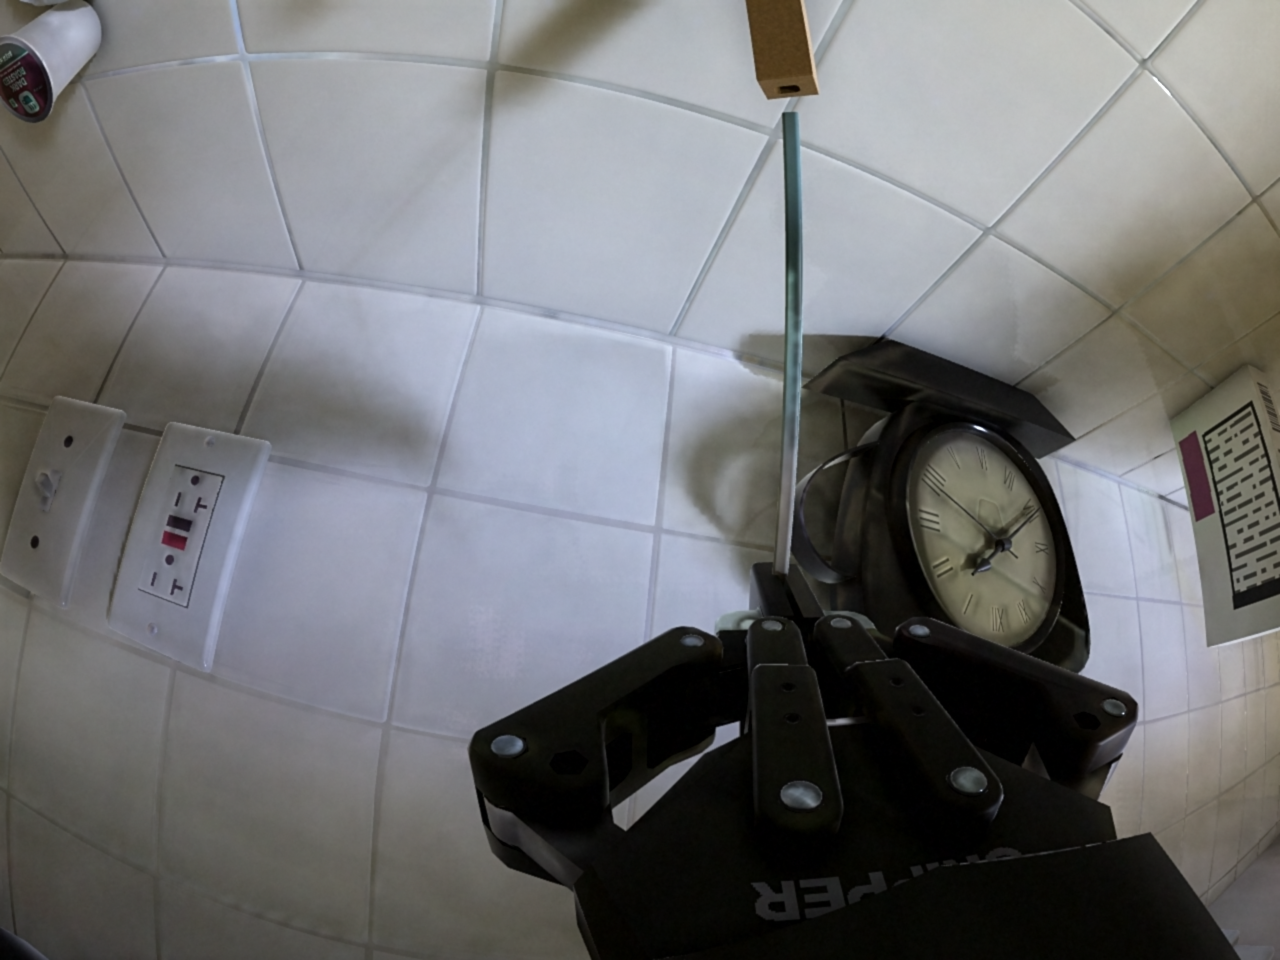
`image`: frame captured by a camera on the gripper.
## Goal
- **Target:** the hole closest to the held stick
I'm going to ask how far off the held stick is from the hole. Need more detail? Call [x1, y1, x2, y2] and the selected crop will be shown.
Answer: [690, 50, 860, 220]
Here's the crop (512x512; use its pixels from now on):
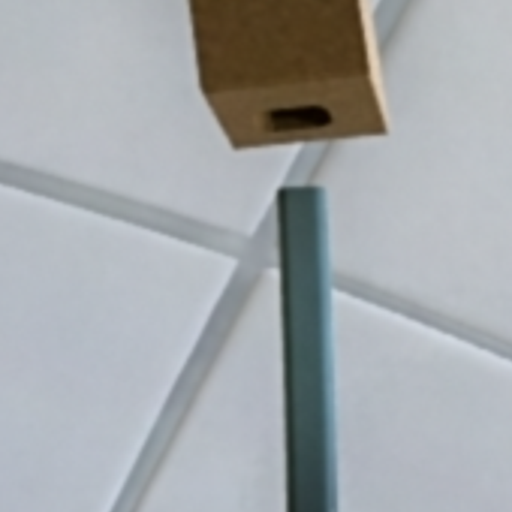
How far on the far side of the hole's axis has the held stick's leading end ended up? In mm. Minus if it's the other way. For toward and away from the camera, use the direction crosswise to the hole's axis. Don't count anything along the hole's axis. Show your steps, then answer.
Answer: Leading end at (301, 192), hole at (292, 119)
Gap along the axis ≈ 7.5 mm
Pushed straight in, it lands at (292, 118)
Its miss has a component of 0.5 px towards the camera
Scale that way ≈ 4.41 px/mm
Offset = 0.5 / 4.41 = 0.1 mm
Answer: -0.1
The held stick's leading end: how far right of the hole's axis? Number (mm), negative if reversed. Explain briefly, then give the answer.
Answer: Leading end at (301, 192), hole at (292, 119)
Gap along the axis ≈ 7.5 mm
Pushed straight in, it lands at (292, 118)
Its miss has a component of 0.4 px left
Scale that way ≈ 11.31 px/mm
Offset = 0.4 / 11.31 = 0.0 mm
Answer: 0.0
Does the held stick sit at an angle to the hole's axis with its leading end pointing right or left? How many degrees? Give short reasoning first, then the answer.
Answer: Leading end at (301, 192)
20 mm back along its center line: (309, 401)
If it were straight, that would be at (324, 401)
The difference has a component of 14.4 px left
At about 11.63 px/mm, that's 14.4 / 11.63 = 1.2 mm
Its back end leans asin(1.2 / 20) = 3° that way, so its leading end points right
Answer: right, 3°
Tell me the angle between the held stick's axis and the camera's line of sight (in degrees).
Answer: 67°
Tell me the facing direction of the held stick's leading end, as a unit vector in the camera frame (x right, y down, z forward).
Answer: [0.00, -0.97, -0.24]
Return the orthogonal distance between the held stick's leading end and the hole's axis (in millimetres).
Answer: 0.1 mm
